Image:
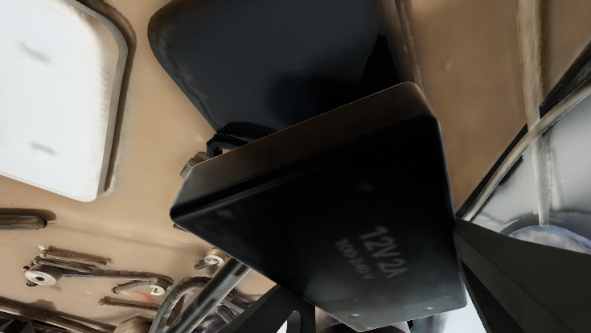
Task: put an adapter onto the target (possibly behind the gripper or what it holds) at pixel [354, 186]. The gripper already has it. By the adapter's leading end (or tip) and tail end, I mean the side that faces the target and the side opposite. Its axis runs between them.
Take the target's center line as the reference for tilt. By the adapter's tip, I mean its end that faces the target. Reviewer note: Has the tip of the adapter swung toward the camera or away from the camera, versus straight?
The tip has swung 10° toward the camera.
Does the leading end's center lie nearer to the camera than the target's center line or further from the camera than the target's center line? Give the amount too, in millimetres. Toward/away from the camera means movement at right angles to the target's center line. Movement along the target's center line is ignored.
0.0 mm
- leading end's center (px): (362, 230)
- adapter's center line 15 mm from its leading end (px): (367, 265)
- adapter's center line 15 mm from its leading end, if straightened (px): (366, 260)
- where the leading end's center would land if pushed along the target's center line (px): (355, 185)
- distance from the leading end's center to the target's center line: 0.5 mm
